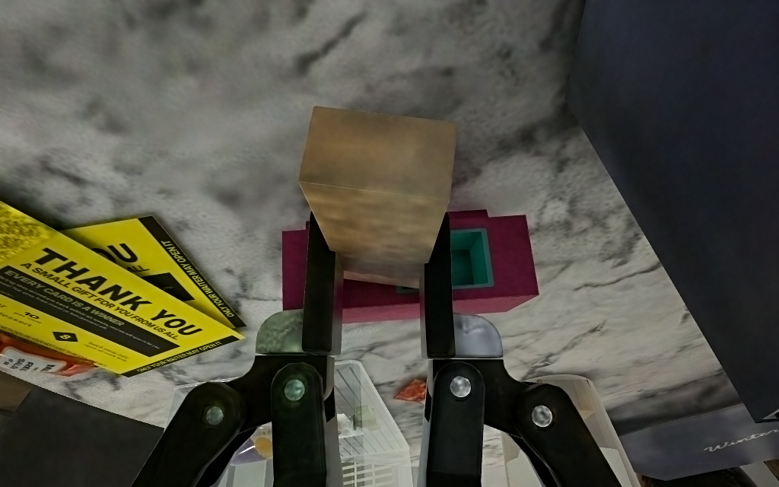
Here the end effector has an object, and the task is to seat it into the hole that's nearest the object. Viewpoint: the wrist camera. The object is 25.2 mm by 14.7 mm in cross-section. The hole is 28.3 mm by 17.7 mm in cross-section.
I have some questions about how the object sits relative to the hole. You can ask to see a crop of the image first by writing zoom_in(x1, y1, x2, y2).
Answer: zoom_in(220, 70, 530, 380)
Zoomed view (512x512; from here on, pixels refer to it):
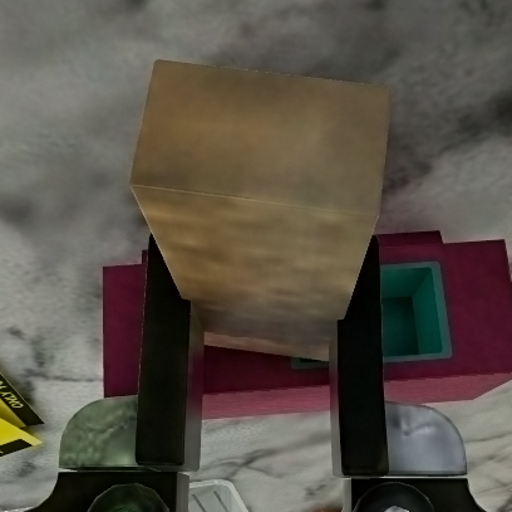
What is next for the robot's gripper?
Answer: Roll the object 12° anticlockwise, as seen from its tail end. Shift the object 19.1 mm to the right. Then slide it straight in.
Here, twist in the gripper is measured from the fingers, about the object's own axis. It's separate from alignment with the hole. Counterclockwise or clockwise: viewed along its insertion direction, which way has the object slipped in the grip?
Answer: It has slipped clockwise in the grip.
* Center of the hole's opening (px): (366, 314)
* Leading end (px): (271, 317)
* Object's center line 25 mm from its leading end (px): (269, 280)
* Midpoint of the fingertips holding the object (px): (264, 250)
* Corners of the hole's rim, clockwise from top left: (292, 276), (431, 266), (443, 352), (299, 363)
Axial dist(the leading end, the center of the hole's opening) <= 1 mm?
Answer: Yes
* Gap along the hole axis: 0.5 mm
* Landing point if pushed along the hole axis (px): (271, 318)
